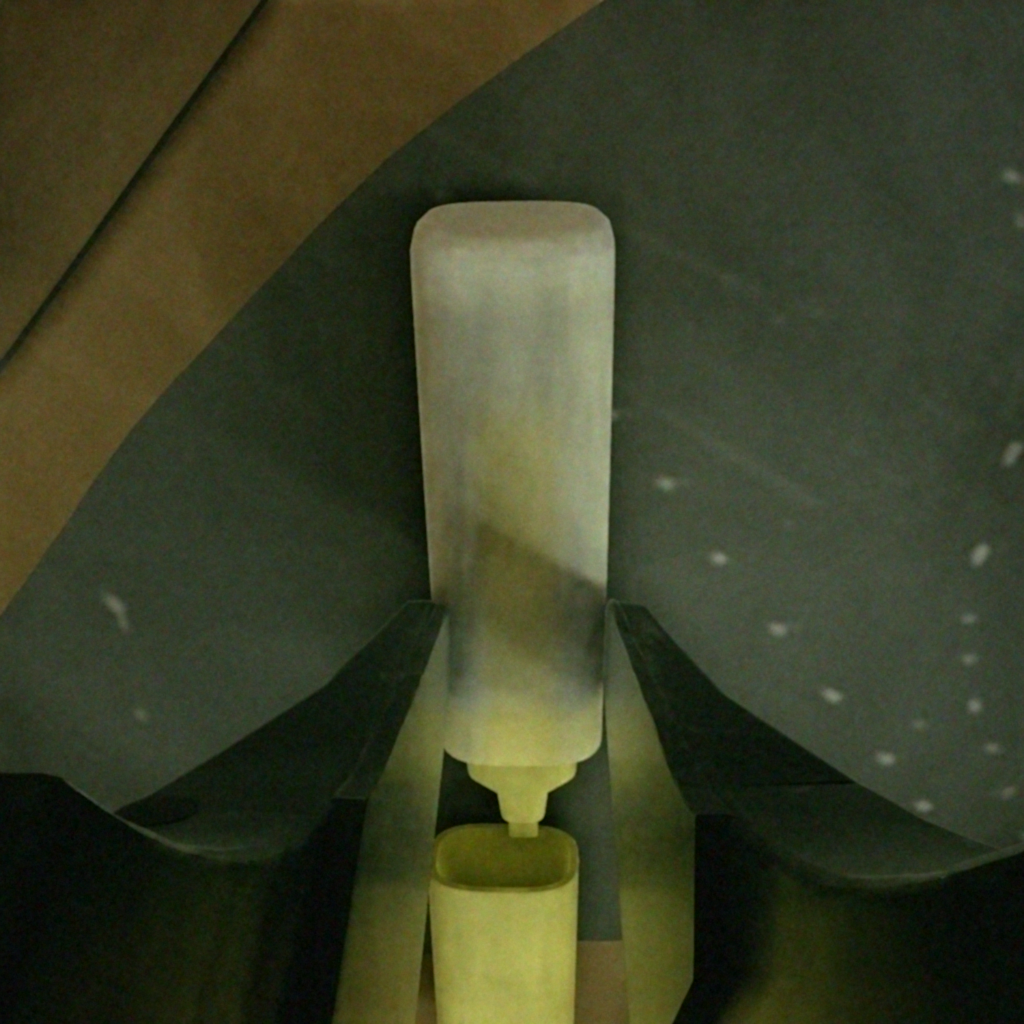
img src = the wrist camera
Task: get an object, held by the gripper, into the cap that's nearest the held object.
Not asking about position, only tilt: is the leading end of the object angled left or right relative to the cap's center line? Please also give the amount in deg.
Right, 1°
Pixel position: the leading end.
(523, 834)
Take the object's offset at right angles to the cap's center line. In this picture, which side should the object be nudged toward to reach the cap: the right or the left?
It should be nudged toward the left.
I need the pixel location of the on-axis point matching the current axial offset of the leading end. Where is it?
(503, 845)
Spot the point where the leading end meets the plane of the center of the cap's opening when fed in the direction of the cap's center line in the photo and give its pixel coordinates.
(523, 845)
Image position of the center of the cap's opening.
(503, 856)
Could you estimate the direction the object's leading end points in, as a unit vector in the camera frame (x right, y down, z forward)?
[0.02, 0.84, 0.54]
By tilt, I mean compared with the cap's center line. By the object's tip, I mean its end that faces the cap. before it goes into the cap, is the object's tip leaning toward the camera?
no
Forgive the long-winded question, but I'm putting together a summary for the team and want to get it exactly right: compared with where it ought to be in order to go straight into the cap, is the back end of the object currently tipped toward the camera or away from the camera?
Toward
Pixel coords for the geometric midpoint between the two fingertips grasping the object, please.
(520, 593)
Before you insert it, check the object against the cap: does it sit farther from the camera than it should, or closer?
Farther
